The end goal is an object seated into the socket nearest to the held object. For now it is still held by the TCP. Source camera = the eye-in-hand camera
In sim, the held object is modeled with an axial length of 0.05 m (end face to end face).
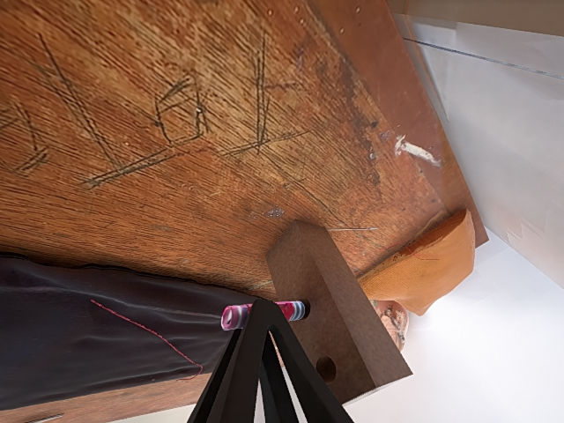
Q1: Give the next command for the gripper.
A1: Swing the object's back end 4° toward the top of the picture, pivoting on its leading end. Move the object 0.6 mm toward the top of the picture. Then slide it straight in.
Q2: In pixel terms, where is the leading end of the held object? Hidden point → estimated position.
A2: (298, 309)
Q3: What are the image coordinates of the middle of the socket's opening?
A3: (302, 308)
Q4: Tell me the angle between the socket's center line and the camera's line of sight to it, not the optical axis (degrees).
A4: 47°
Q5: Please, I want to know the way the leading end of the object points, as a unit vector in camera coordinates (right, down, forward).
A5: [0.77, 0.18, 0.62]
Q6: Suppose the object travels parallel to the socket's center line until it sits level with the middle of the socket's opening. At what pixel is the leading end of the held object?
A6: (302, 309)
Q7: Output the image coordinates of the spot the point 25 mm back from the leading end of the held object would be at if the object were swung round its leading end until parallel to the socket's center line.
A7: (265, 310)
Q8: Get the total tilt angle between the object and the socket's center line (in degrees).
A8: 4°
